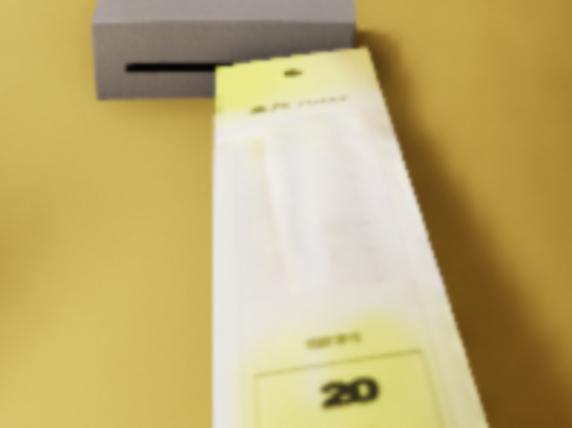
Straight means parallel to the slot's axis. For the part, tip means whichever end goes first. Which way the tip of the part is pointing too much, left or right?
It points too much to the left.

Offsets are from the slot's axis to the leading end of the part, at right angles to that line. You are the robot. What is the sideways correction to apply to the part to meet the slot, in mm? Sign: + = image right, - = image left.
-22.1 mm

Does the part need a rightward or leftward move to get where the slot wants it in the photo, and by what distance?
Leftward, 22.1 mm

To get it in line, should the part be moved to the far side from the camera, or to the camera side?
To the far side from the camera, 5.1 mm.

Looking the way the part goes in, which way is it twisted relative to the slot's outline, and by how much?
Counterclockwise, 9°

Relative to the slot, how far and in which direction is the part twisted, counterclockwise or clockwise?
It's twisted 9° counterclockwise.

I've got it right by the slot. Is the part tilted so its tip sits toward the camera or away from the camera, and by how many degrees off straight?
Tip away from the camera, 10°

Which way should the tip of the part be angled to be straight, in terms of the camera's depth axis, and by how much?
Toward the camera, 10°
